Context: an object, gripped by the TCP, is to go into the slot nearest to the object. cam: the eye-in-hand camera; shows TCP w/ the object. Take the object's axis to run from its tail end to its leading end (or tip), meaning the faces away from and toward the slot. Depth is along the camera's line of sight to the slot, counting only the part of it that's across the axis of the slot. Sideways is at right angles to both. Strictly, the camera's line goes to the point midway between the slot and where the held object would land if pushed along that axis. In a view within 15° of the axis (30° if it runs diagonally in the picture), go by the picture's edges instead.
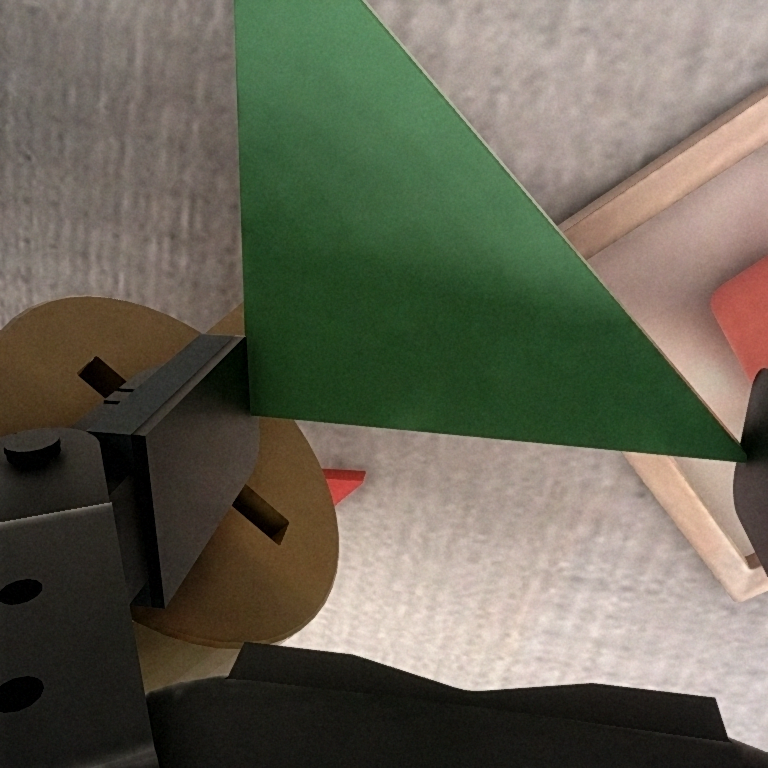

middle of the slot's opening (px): [189, 452]
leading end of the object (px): [253, 407]
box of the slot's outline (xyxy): [75, 355, 289, 546]
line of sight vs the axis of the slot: 53 deg
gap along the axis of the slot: 0.0172 m
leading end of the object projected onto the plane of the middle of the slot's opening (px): [187, 469]
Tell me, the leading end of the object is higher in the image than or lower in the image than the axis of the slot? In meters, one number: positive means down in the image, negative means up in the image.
+0.0018
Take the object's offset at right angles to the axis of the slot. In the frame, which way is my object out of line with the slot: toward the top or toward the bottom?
bottom
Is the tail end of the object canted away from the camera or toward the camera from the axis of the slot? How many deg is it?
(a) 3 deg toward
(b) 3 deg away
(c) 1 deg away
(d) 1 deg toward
b
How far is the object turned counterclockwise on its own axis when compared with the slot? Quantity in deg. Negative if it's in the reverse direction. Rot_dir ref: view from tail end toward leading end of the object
-4
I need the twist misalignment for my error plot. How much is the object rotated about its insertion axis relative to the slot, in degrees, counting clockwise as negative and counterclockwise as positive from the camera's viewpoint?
-4°
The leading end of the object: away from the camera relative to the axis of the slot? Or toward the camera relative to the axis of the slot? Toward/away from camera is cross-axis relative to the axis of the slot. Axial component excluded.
toward
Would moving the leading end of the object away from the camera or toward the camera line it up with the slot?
away
